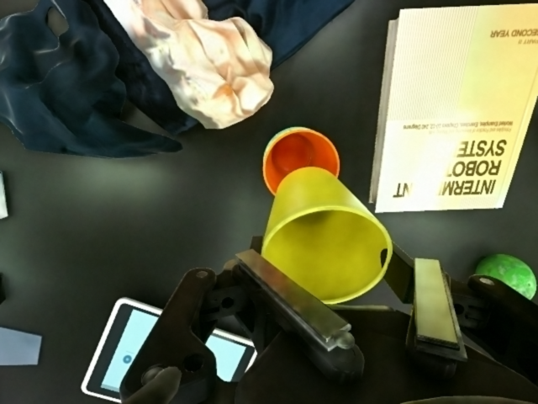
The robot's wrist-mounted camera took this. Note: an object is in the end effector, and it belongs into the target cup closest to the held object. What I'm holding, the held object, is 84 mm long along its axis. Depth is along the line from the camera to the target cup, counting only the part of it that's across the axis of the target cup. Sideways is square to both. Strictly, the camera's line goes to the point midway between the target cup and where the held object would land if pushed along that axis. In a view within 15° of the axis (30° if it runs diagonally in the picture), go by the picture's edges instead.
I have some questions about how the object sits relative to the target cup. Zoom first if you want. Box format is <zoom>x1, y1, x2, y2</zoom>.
<zoom>220, 90, 440, 310</zoom>
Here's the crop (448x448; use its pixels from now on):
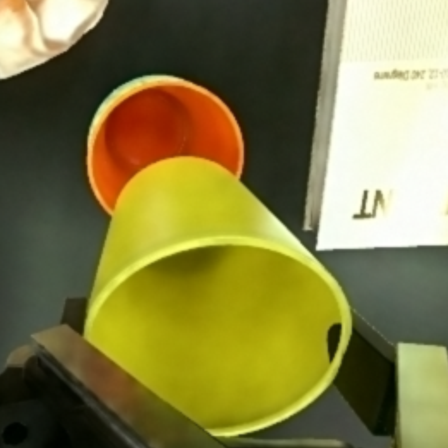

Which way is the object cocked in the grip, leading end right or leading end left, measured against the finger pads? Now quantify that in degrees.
0°

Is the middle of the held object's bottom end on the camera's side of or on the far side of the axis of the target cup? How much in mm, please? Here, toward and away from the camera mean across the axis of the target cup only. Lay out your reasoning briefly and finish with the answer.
Leading end at [179, 213], target cup at [165, 161]
Gap along the axis ≈ 38.3 mm
Pushed straight in, it lands at [166, 189]
Its miss has a component of 24.7 px away from the camera
Scale that way ≈ 1.92 px/mm
Offset = 24.7 / 1.92 = 12.9 mm
Final answer: Far side, 12.9 mm

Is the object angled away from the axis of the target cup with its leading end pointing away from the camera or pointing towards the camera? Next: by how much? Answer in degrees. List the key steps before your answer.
Leading end at [179, 213]
50 mm back along its center line: [196, 282]
If it were straight, that would be at [203, 260]
The difference has a component of 17.1 px away from the camera
At about 2.61 px/mm, that's 17.1 / 2.61 = 6.6 mm
Its rear end leans asin(6.6 / 50) = 8° that way, so its leading end points towards the camera
Final answer: Towards, 8°

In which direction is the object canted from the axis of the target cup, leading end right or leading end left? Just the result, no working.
Right

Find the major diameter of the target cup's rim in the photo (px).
150 px

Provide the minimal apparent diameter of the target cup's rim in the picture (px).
142 px

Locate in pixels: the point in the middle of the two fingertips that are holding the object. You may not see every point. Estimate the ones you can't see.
[198, 317]

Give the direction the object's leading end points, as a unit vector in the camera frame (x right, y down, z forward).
[0.02, -0.50, 0.86]

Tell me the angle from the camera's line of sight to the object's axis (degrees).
30°

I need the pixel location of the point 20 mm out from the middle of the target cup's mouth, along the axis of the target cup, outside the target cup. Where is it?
[171, 171]

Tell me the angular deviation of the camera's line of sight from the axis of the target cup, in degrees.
15°

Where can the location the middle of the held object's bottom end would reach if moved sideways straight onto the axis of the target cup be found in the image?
[178, 181]

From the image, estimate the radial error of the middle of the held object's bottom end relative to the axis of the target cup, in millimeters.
14.3 mm
